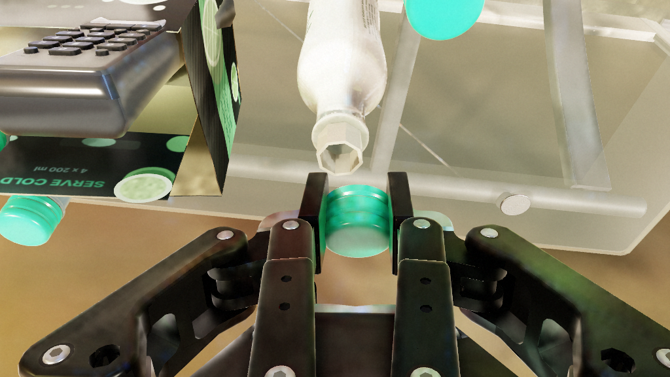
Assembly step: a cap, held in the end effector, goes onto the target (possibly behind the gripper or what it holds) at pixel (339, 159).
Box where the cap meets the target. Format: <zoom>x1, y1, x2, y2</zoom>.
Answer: <zoom>310, 100, 490, 280</zoom>
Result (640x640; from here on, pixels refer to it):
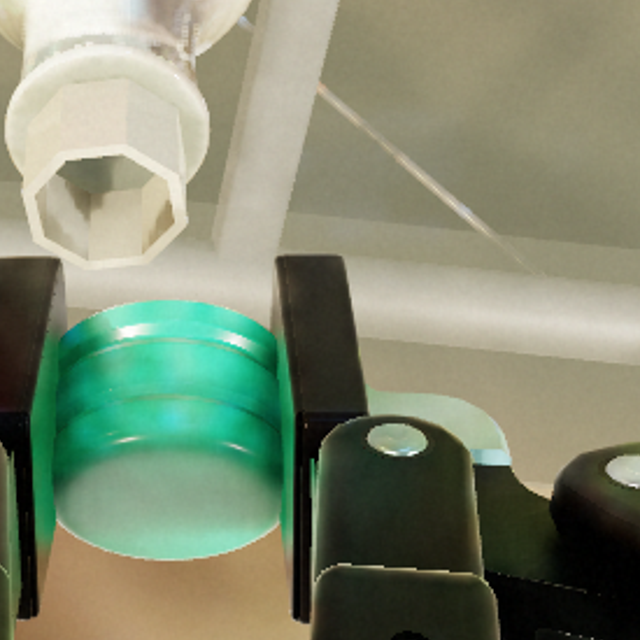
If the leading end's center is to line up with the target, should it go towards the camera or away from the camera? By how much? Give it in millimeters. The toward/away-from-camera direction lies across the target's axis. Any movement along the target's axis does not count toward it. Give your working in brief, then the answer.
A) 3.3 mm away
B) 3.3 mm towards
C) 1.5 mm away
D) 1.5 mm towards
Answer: Leading end at [167, 369], target at [104, 209]
Gap along the axis ≈ 30.1 mm
Pushed straight on, it lands at [164, 188]
Its miss has a component of 20.9 px towards the camera
Scale that way ≈ 6.41 px/mm
Offset = 20.9 / 6.41 = 3.3 mm
So: A
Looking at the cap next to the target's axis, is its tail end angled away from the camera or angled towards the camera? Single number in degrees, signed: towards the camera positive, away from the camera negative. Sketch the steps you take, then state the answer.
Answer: Leading end at [167, 369]
10 mm back along its center line: [168, 450]
If it were straight, that would be at [168, 440]
The difference has a component of 10.9 px away from the camera
At about 6.52 px/mm, that's 10.9 / 6.52 = 1.7 mm
Its tail end leans asin(1.7 / 10) = 10° that way, so its leading end points towards the camera
So: -10
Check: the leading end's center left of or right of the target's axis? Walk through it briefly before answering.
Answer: Leading end at [167, 369], target at [104, 209]
Gap along the axis ≈ 30.1 mm
Pushed straight on, it lands at [164, 188]
Its miss has a component of 60.4 px right
Scale that way ≈ 8.31 px/mm
Offset = 60.4 / 8.31 = 7.3 mm
So: Right
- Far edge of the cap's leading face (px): [165, 434]
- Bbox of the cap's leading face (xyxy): [47, 296, 288, 434]
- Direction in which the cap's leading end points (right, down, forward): [0.03, -0.80, 0.60]
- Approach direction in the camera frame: [0.02, -0.69, 0.72]
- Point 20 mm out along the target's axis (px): [101, 324]
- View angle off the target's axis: 40°
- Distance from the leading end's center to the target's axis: 8.0 mm
